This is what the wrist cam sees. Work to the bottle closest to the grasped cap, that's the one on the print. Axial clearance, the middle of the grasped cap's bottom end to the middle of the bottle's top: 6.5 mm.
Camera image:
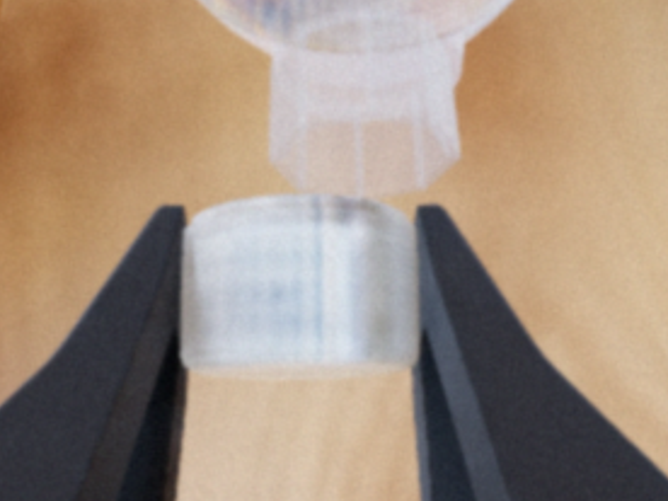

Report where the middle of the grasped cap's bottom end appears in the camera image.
[299, 220]
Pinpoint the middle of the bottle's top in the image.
[365, 160]
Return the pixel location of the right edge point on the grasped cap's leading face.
[407, 216]
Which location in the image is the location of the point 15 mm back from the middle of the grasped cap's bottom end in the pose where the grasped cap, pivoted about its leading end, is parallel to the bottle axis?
[298, 333]
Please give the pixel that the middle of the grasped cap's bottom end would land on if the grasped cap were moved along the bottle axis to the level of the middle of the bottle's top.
[299, 174]
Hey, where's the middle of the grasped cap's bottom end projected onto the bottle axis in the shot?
[366, 207]
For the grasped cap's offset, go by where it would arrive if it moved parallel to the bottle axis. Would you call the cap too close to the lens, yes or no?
No
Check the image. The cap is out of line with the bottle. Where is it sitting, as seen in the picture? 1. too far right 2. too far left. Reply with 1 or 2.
2
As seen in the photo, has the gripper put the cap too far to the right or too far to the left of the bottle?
It has put it too far to the left.
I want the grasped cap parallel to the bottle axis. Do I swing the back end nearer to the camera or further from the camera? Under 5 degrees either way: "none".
Nearer
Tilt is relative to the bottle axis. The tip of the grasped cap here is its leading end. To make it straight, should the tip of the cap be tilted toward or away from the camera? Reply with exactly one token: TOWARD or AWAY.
AWAY
